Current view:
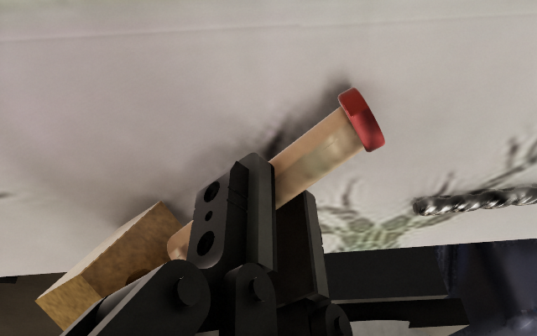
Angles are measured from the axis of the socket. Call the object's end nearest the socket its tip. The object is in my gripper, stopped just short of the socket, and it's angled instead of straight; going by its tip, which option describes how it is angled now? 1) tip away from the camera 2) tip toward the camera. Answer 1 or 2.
2

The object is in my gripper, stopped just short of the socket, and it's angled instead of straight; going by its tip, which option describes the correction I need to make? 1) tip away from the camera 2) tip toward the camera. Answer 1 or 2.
1

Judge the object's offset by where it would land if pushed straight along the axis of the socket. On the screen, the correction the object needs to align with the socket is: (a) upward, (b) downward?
(b) downward

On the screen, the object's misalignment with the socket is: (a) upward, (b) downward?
(a) upward

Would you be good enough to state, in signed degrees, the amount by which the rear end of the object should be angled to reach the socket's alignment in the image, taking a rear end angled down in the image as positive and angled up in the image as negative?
+7°

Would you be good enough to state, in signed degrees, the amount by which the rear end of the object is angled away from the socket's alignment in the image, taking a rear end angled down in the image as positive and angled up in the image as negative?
-7°

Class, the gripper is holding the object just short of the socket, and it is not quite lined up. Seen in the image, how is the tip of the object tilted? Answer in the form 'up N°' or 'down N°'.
down 7°

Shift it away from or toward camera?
Toward

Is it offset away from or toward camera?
Away

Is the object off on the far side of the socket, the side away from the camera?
Yes
